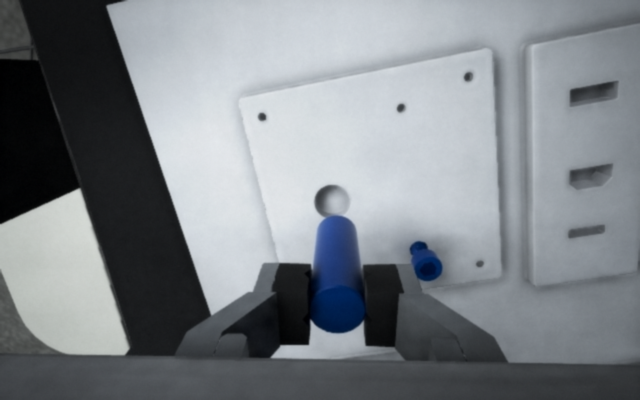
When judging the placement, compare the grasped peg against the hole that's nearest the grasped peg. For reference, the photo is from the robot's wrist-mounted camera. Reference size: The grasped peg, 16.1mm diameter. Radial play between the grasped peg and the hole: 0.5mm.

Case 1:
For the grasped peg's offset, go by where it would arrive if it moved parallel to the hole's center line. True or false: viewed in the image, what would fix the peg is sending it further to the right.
False
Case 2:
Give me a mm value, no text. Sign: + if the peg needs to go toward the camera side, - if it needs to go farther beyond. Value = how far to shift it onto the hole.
2.2
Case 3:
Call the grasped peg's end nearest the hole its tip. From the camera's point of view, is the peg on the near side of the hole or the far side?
The far side.
